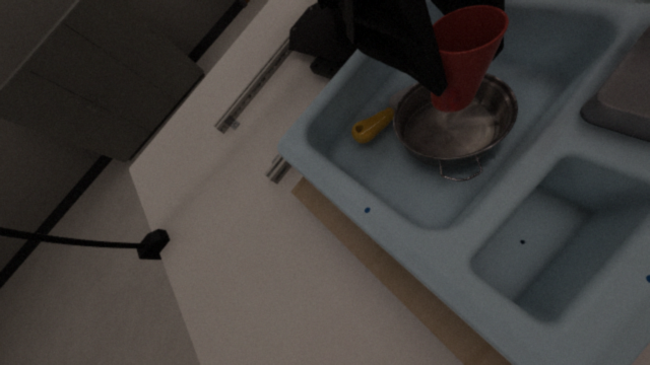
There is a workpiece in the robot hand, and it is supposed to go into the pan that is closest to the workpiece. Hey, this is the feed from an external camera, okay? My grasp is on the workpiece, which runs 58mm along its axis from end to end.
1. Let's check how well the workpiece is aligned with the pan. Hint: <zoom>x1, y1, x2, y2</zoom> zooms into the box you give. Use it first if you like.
<zoom>290, 0, 540, 250</zoom>
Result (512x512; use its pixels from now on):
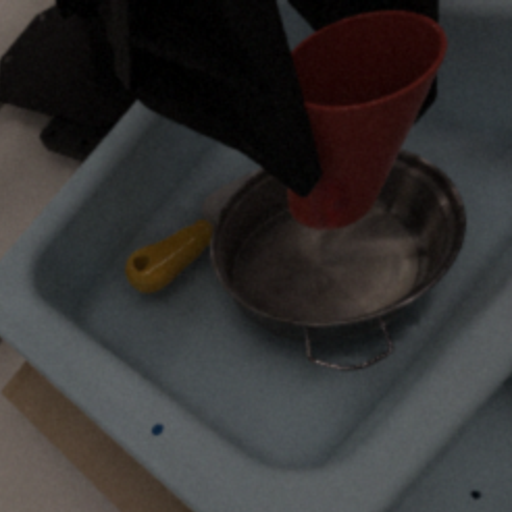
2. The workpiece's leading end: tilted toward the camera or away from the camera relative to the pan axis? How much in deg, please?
Toward, 3°
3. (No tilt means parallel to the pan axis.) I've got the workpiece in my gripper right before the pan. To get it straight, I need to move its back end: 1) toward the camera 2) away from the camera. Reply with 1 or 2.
1
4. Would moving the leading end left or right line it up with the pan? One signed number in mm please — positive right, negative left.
-1
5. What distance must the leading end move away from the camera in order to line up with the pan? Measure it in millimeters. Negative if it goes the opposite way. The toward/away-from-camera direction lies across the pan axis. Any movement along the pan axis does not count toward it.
2
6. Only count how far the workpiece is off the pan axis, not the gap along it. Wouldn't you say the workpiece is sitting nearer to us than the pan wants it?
Yes
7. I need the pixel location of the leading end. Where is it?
(330, 200)
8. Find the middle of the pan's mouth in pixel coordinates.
(323, 229)
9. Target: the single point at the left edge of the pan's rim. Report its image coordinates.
(215, 231)
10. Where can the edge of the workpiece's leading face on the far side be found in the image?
(334, 172)
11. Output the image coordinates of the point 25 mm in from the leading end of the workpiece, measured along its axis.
(340, 150)
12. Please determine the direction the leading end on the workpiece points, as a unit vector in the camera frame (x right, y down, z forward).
[0.37, 0.40, 0.84]
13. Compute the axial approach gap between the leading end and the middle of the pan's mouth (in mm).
21 mm
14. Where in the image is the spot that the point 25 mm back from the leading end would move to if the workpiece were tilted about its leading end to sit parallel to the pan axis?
(337, 153)
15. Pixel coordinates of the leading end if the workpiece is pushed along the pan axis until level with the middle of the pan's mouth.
(325, 232)
